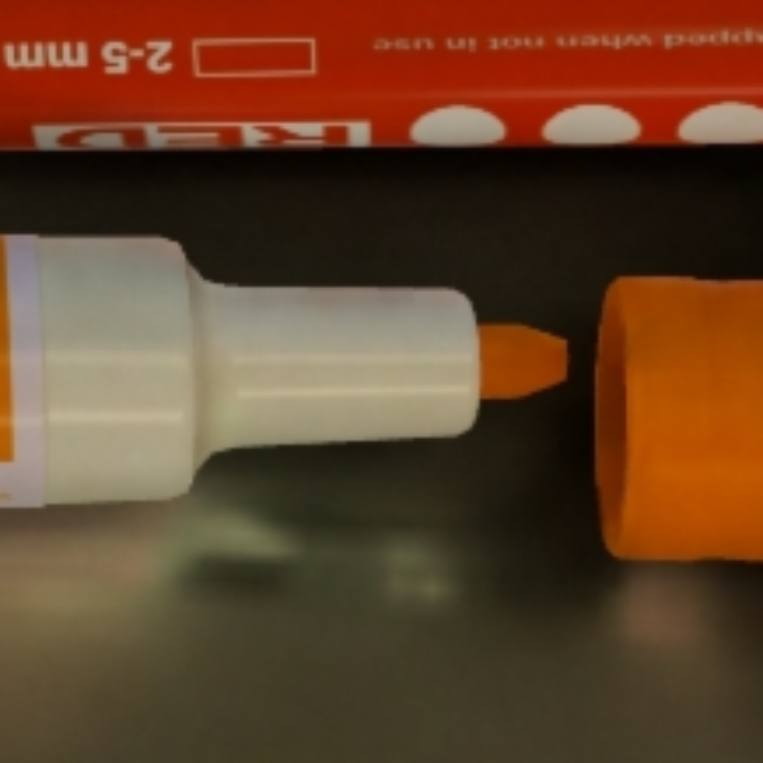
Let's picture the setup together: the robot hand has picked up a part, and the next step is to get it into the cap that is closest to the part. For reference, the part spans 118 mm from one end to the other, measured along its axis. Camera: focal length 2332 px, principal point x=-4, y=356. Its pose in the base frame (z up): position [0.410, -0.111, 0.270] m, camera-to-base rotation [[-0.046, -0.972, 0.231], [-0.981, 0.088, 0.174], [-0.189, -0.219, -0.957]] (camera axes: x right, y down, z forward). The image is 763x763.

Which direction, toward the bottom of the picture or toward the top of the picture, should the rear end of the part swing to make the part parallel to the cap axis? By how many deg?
Up, 3°

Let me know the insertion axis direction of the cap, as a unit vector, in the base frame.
[-0.09, -0.99, -0.06]

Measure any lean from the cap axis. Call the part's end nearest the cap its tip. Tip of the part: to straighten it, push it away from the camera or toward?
Toward

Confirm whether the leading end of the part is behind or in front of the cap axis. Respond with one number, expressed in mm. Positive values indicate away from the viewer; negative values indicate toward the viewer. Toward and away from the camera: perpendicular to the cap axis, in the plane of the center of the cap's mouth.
-0.4

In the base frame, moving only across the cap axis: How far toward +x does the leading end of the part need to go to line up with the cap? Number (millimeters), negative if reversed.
-3.5

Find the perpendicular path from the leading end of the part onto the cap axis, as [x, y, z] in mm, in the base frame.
[-3.5, 0.4, -1.1]

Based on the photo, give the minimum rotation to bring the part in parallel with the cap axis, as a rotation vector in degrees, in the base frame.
[-8, 1, -4]

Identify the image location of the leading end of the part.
x=564, y=359

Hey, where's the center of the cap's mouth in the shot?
x=611, y=417

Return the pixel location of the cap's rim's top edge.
x=612, y=307

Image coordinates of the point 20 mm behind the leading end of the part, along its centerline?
x=253, y=370

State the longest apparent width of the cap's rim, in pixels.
216 px

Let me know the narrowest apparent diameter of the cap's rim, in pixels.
28 px

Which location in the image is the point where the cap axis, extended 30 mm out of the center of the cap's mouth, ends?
x=142, y=411

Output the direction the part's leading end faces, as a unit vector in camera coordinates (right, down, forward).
[1.00, -0.03, 0.02]

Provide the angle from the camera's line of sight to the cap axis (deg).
83°

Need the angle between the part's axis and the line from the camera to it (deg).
75°

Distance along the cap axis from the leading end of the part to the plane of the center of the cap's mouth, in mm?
3.0 mm

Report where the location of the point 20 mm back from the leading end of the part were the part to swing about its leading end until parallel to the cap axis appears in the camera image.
x=250, y=356

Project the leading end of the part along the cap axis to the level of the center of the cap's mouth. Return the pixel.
x=612, y=360
